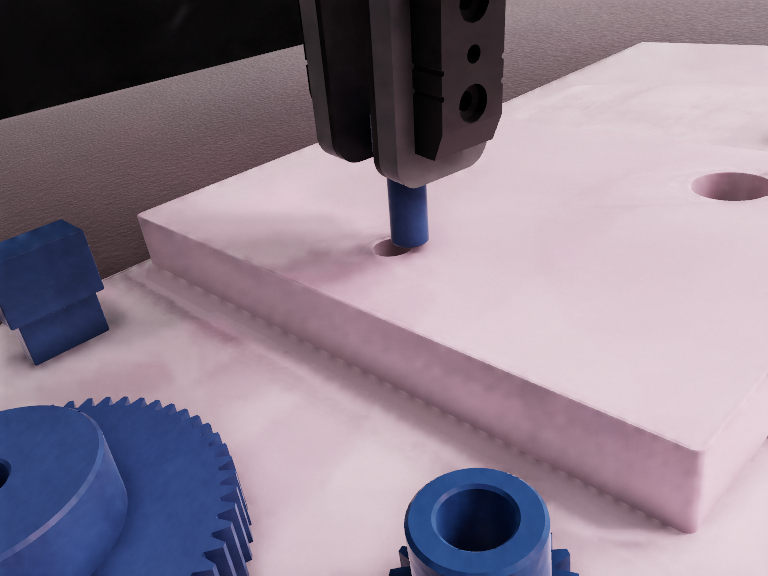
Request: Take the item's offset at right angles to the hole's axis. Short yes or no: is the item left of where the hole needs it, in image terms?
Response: No
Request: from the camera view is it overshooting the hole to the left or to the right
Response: to the right
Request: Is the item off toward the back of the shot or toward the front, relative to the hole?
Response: Toward the front
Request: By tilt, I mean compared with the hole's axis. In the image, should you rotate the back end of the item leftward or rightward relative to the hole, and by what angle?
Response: Leftward, 4°
